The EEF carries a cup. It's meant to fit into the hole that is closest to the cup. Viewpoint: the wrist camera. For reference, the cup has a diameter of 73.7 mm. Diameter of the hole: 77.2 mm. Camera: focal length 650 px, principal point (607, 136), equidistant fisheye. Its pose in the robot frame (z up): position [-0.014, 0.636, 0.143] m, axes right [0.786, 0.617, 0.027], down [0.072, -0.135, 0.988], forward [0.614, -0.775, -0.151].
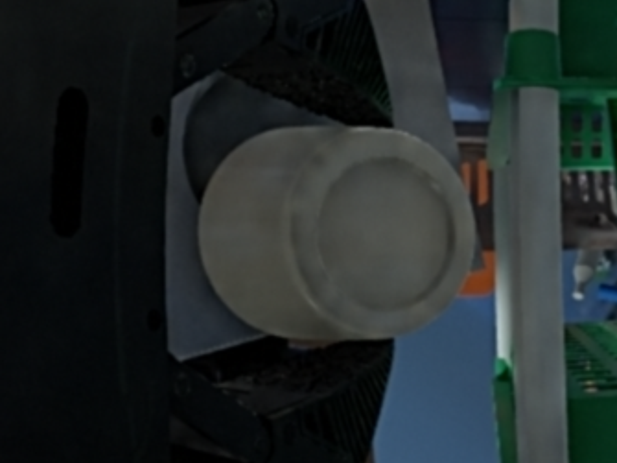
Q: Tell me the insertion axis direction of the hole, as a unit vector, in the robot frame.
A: [0.00, -1.00, 0.00]

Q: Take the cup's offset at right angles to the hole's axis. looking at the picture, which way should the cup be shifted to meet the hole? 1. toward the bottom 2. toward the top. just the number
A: 2

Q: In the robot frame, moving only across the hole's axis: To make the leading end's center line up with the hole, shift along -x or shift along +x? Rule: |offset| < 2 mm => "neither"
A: -x

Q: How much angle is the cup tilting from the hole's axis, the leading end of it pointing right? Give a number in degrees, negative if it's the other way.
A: -4
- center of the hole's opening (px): (284, 145)
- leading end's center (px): (300, 233)
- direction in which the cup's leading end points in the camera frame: [-0.67, 0.13, 0.73]
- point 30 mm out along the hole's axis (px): (300, 134)
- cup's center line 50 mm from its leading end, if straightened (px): (333, 232)
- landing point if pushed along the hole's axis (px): (295, 233)
